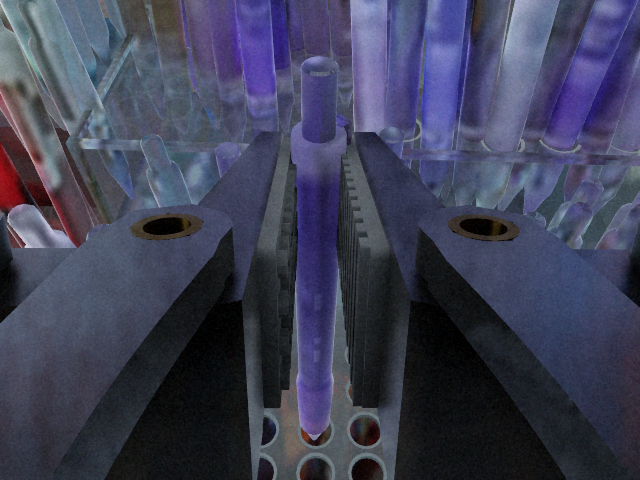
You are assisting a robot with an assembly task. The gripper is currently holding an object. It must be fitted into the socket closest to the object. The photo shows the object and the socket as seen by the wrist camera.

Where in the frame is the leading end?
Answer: (314, 438)
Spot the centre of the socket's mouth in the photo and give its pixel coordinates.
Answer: (316, 429)
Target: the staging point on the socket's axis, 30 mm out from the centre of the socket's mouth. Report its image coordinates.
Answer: (315, 398)
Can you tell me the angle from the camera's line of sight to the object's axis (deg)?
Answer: 22
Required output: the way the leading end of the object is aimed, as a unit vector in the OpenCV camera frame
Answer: [-0.01, 0.69, 0.73]
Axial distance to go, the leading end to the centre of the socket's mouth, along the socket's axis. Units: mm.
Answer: 0.9 mm
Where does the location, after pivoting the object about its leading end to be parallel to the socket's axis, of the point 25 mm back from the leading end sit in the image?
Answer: (313, 414)
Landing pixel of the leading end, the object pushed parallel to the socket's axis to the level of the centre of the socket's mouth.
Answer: (314, 439)
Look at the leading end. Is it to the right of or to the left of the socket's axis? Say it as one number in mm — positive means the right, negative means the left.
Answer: -0.8
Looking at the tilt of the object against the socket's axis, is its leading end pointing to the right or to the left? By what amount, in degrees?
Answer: 1° left
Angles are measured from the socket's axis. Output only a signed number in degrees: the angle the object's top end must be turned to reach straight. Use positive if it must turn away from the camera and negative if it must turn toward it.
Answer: -5
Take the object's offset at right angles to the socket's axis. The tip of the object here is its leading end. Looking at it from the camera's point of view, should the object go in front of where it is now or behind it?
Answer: behind
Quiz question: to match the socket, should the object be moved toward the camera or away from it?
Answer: Away from it
